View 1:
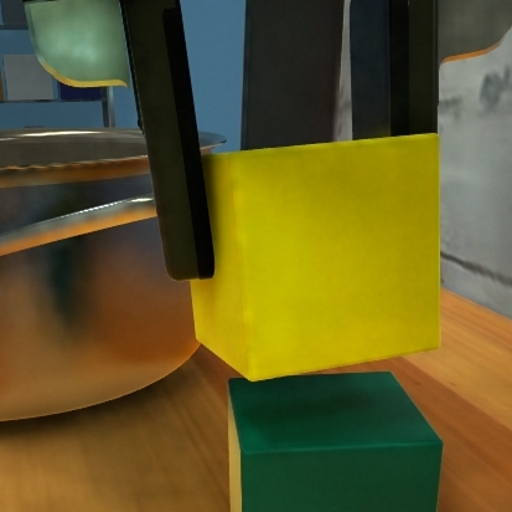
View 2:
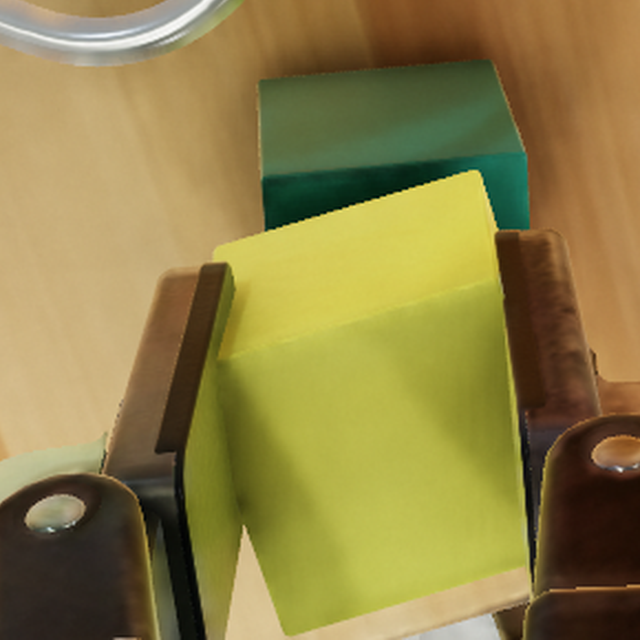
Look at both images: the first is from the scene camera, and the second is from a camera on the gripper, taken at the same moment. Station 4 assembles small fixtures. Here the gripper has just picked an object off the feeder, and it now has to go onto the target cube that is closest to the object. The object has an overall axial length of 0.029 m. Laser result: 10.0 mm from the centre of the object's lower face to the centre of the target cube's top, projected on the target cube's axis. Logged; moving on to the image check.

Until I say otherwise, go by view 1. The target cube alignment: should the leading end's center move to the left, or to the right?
Right

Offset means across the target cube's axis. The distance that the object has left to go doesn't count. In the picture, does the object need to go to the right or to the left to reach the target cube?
It needs to go to the right.

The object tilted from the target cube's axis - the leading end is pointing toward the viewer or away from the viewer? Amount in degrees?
5° toward

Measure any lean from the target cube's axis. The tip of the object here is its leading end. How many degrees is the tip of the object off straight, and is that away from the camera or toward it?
5°, toward the camera

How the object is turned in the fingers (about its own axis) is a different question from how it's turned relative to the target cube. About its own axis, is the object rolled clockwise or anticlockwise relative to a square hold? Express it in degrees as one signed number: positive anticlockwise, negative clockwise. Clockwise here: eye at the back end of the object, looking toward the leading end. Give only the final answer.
11

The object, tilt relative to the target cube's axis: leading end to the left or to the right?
Right

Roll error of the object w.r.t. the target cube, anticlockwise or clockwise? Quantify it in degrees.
13° anticlockwise
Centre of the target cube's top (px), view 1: [324, 405]
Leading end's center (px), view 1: [308, 345]
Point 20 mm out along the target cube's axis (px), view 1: [328, 281]
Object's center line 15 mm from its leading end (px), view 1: [303, 246]
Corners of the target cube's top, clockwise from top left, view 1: [226, 376], [392, 369], [446, 441], [239, 451]
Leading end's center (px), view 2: [385, 327]
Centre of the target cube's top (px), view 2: [402, 285]
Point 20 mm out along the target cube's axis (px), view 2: [419, 379]
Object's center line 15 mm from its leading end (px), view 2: [387, 391]
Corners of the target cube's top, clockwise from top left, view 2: [258, 177], [529, 151], [538, 386], [279, 414]
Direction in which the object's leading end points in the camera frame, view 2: [-0.08, -0.22, 0.97]
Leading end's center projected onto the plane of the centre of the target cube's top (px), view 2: [378, 282]
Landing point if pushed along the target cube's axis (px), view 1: [307, 404]

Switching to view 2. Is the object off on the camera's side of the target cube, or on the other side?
the camera's side
